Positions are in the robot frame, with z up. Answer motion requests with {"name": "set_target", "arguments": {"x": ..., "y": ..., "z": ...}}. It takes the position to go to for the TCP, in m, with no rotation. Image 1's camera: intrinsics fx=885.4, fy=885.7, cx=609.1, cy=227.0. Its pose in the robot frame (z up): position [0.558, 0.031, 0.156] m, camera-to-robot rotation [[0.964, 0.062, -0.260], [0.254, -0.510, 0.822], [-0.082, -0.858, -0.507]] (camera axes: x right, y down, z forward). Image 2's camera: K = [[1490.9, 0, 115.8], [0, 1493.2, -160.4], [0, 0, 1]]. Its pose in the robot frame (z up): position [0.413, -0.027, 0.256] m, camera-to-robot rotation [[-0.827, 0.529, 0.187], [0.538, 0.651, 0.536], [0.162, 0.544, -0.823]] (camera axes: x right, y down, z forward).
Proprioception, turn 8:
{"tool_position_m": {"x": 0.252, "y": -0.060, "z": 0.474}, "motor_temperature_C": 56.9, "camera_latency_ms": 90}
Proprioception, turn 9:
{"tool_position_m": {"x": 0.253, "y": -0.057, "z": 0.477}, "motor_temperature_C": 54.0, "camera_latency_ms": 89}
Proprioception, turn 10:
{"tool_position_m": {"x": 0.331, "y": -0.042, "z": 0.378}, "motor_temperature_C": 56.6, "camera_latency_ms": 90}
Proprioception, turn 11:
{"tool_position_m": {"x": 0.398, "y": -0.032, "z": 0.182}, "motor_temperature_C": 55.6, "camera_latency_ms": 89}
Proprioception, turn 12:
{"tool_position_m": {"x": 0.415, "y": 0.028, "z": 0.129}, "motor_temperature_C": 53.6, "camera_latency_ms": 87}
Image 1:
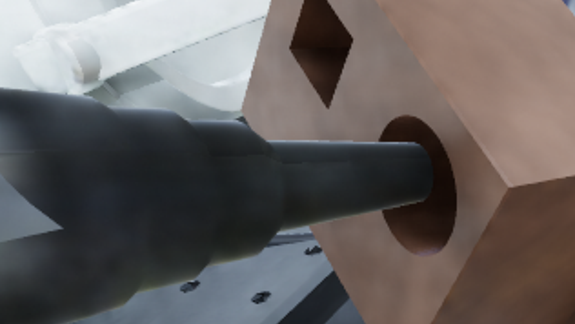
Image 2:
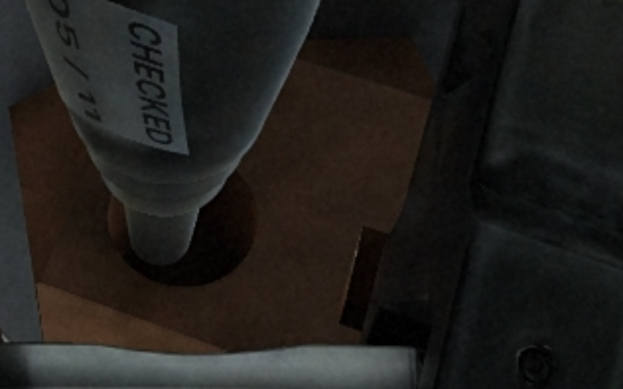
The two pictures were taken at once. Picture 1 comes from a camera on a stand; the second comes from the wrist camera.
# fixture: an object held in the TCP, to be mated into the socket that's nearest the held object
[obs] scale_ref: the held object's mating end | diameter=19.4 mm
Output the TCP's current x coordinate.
0.415

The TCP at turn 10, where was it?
{"x": 0.331, "y": -0.042, "z": 0.378}
